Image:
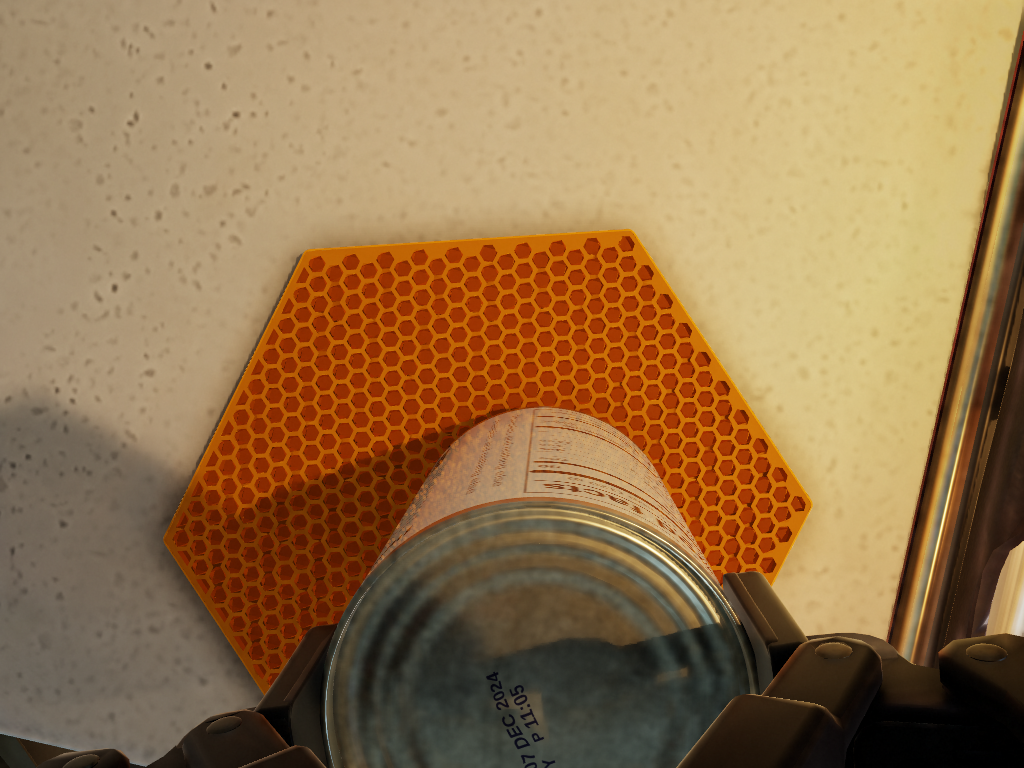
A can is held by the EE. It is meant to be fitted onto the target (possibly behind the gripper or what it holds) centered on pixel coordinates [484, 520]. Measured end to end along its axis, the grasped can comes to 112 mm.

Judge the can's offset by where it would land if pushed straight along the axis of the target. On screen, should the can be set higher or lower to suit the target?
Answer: higher
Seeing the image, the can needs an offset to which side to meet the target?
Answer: The left
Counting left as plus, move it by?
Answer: 17.4 mm
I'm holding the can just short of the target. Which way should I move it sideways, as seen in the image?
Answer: Left.
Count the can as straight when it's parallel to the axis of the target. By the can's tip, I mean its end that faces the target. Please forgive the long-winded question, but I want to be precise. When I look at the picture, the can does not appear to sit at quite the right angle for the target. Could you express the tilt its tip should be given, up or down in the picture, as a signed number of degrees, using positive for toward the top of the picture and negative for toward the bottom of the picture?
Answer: -5.7°
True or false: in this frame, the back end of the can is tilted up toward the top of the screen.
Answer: False
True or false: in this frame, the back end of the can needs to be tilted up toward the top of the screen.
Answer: True
